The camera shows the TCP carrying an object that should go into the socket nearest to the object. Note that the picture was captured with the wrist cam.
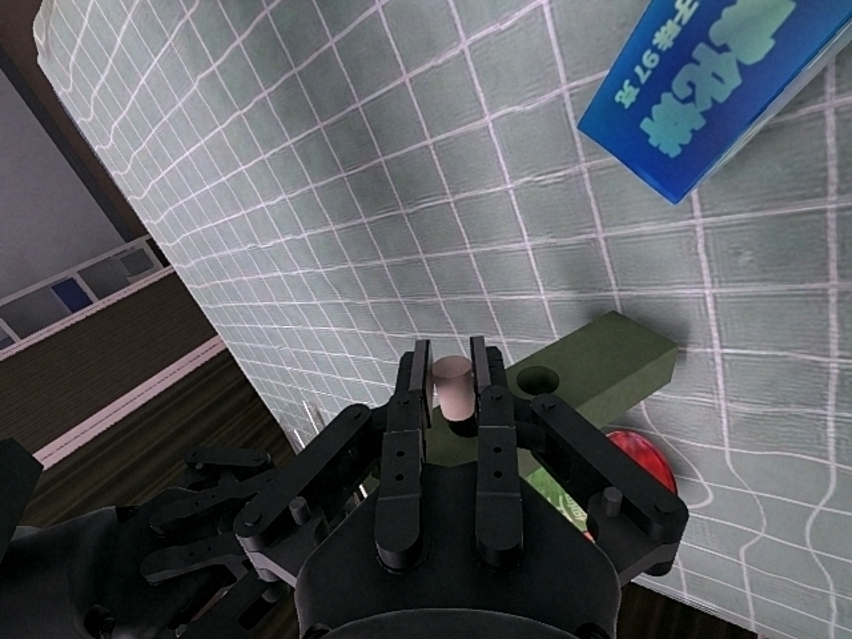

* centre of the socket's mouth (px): (469, 419)
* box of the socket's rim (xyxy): [447, 402, 492, 437]
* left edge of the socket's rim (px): (447, 422)
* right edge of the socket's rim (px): (492, 416)
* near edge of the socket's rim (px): (472, 437)
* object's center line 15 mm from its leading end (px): (454, 386)
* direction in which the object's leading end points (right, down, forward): [0.16, 0.89, 0.44]
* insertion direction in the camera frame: [0.15, 0.80, 0.58]
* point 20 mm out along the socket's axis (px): (465, 390)
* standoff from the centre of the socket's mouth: 4.1 mm
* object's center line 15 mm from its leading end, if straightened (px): (455, 389)
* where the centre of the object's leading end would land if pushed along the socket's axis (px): (459, 416)

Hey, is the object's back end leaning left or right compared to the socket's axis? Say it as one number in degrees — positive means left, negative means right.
0

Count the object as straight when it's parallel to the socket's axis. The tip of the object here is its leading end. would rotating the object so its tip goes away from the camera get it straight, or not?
yes

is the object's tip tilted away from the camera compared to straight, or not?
no

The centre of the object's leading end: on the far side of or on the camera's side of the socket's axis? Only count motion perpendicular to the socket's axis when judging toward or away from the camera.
far side
